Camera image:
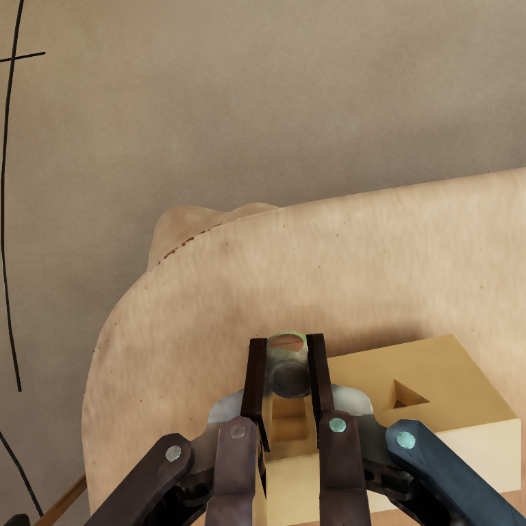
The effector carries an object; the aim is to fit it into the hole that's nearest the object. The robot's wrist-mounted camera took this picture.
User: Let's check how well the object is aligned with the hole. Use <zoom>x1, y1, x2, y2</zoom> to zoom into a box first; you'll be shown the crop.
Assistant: <zoom>220, 320, 400, 500</zoom>
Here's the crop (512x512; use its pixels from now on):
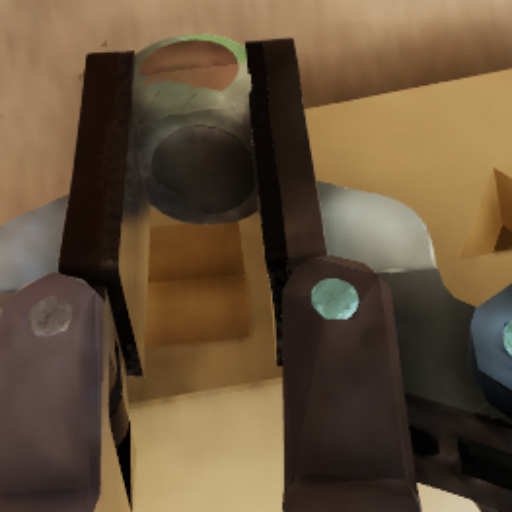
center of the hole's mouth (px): (170, 281)
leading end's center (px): (212, 180)
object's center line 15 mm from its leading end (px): (191, 94)
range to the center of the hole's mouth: 17.7 cm
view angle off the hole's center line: 47°
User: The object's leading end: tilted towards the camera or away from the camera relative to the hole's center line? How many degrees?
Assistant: towards, 1°
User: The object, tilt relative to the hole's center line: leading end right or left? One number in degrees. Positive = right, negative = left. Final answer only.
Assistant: -1
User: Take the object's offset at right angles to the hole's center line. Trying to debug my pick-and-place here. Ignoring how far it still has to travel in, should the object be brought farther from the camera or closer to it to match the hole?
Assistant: Closer
